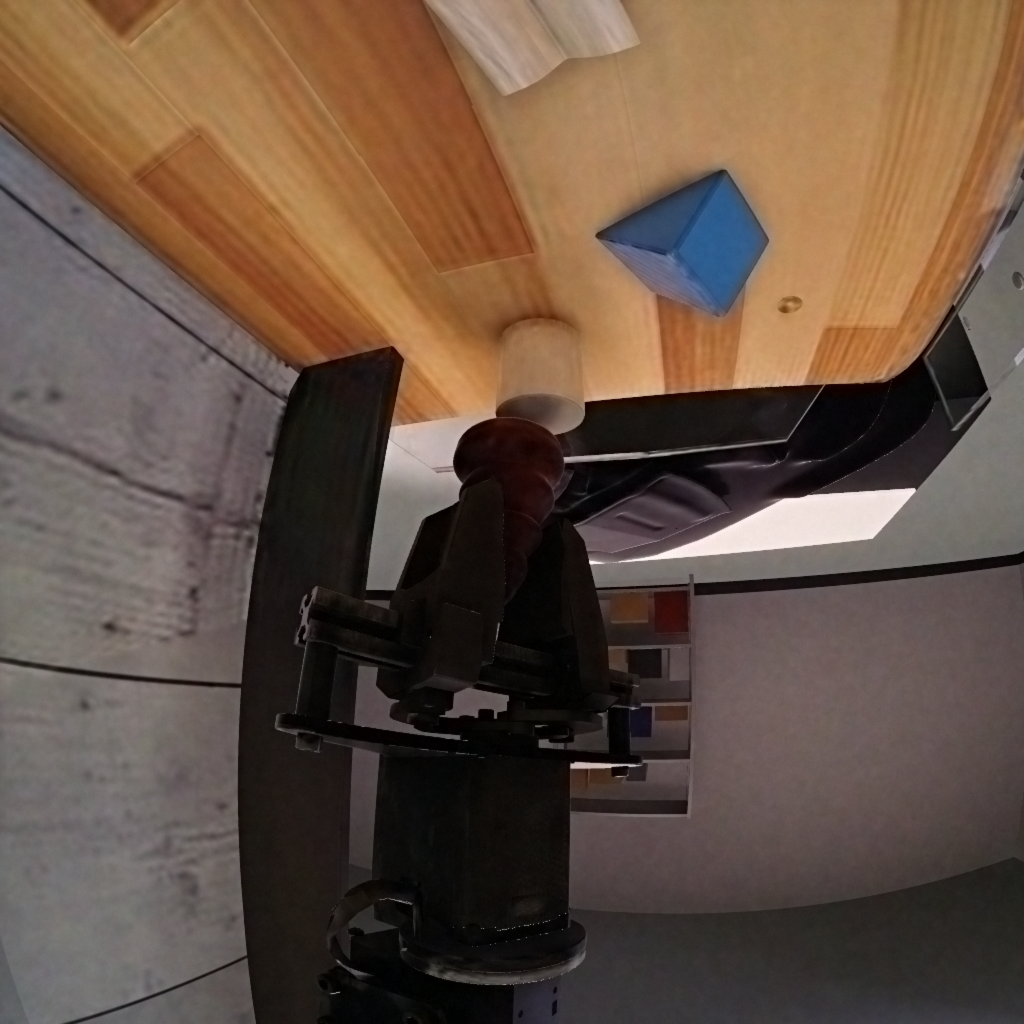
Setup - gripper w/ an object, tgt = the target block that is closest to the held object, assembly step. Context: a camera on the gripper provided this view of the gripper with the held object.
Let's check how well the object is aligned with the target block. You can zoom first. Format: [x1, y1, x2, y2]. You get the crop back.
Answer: [400, 270, 680, 550]
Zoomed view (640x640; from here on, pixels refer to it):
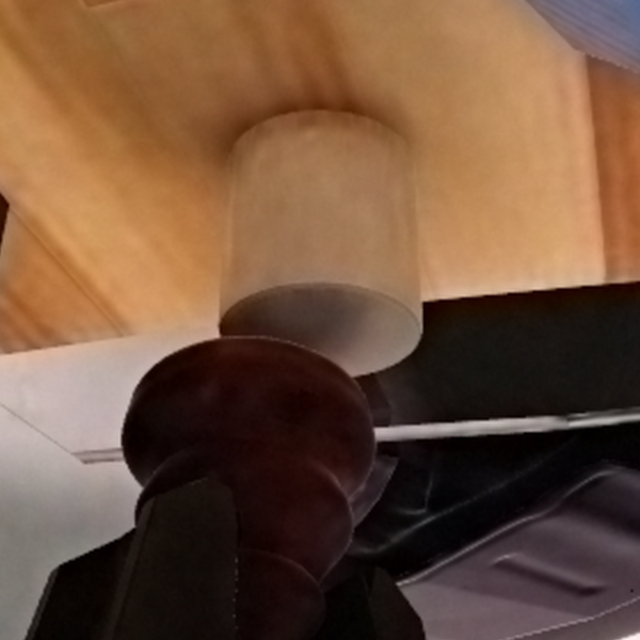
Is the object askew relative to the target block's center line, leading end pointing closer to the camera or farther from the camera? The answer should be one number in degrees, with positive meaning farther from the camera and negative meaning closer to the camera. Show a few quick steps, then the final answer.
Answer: If it were straight, the object would be seen about 65° from end-on
It's seen about 52° from end-on
Its tail end leans 65 - 52 = 13° closer to the camera, so its leading end points farther from the camera
Final answer: 13
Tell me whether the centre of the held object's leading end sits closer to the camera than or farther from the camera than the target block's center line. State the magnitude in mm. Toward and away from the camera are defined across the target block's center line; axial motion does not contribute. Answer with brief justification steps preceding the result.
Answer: Leading end at (251, 401), target block at (320, 337)
Gap along the axis ≈ 10.4 mm
Pushed straight on, it lands at (253, 333)
Its miss has a component of 2.0 px closer to the camera
Scale that way ≈ 3.36 px/mm
Offset = 2.0 / 3.36 = 0.6 mm
Final answer: 0.6 mm closer
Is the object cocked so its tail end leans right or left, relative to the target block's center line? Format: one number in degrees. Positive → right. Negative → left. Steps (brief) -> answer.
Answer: Leading end at (251, 401)
30 mm back along its center line: (239, 596)
If it were straight, that would be at (243, 617)
The difference has a component of 2.5 px left
At about 8.06 px/mm, that's 2.5 / 8.06 = 0.3 mm
Its tail end leans asin(0.3 / 30) = 1° that way, so its leading end points right
Final answer: -1
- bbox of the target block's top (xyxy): [218, 285, 422, 381]
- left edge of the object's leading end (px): (140, 398)
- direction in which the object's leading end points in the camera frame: [0.04, -0.86, 0.51]
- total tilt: 14 degrees
